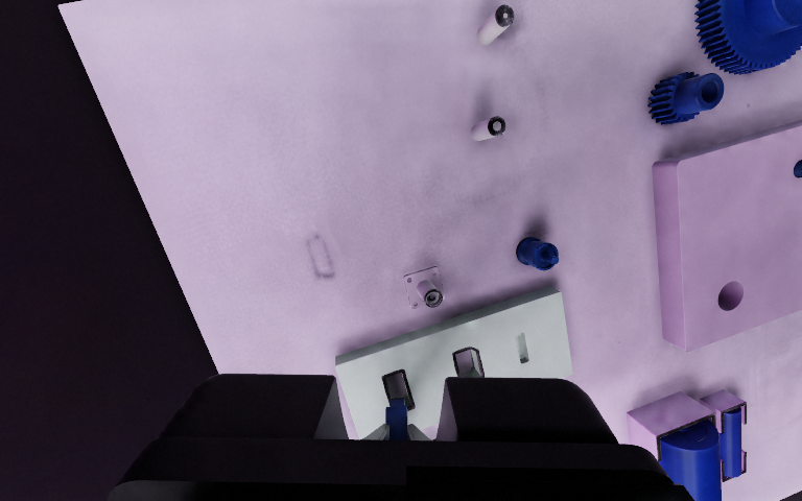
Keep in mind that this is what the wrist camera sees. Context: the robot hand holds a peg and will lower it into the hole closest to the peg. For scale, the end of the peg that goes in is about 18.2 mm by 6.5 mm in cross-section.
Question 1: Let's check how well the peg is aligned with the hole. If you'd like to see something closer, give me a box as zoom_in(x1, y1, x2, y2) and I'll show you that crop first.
zoom_in(330, 360, 440, 470)
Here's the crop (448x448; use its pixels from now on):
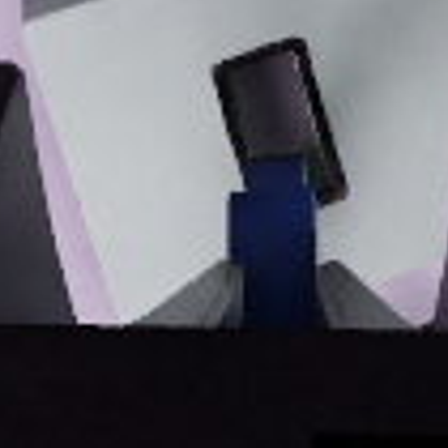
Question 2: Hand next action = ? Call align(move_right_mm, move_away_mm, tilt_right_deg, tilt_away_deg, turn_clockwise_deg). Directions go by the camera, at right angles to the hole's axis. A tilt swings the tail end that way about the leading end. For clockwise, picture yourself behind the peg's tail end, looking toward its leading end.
align(2.7, -8.5, 10, 8, -9)
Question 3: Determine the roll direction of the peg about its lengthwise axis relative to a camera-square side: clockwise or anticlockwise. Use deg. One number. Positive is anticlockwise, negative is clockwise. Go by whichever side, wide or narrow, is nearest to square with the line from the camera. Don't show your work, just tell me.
8
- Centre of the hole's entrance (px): (280,133)
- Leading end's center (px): (283,228)
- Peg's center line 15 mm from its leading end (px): (280,314)
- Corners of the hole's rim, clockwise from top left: (223,72), (294,48), (334,191), (266,215)
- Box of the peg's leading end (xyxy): [247, 152, 319, 303]
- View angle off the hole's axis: 36°
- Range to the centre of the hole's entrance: 17.9 cm
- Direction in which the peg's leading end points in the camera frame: [0.02, -0.12, 0.99]
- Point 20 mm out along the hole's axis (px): (314,248)
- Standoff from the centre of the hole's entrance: 5.1 mm
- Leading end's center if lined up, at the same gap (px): (288,159)
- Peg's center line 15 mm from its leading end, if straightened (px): (309,323)
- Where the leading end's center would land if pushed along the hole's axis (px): (275,200)
